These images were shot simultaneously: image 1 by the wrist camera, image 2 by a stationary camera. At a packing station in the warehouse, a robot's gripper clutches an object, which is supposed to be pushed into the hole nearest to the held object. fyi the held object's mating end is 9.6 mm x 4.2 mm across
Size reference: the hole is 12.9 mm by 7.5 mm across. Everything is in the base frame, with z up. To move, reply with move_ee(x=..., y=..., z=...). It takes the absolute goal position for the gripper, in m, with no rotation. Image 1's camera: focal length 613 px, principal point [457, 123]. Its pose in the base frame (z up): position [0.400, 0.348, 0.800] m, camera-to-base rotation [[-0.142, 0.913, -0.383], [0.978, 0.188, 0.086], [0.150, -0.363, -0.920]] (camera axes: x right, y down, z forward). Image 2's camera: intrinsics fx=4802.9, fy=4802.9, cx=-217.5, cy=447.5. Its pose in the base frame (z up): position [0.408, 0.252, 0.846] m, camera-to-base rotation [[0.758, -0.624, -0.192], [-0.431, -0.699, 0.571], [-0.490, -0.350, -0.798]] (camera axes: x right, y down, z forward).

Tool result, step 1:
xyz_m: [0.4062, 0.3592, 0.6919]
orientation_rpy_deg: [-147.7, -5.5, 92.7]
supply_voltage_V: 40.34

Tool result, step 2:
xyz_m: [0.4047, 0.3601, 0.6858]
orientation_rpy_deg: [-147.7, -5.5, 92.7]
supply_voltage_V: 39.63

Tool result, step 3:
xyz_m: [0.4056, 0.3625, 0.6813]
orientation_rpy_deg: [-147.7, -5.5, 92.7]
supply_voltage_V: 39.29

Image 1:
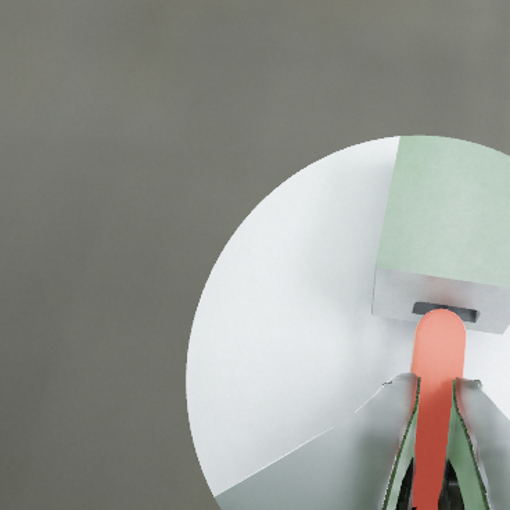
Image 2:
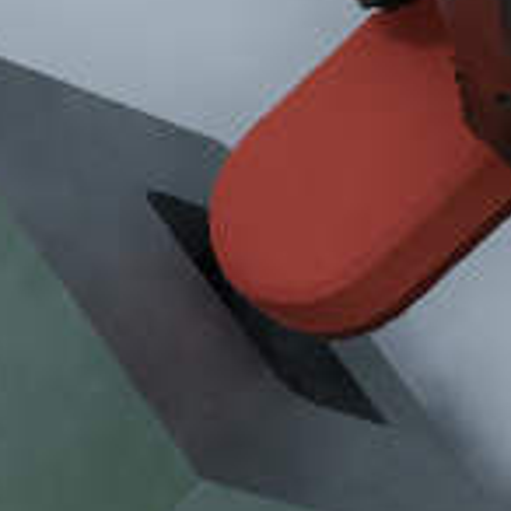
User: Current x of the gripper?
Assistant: 0.4056
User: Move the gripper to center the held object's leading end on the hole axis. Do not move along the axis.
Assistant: move_ee(x=0.4063, y=0.3636, z=0.6782)
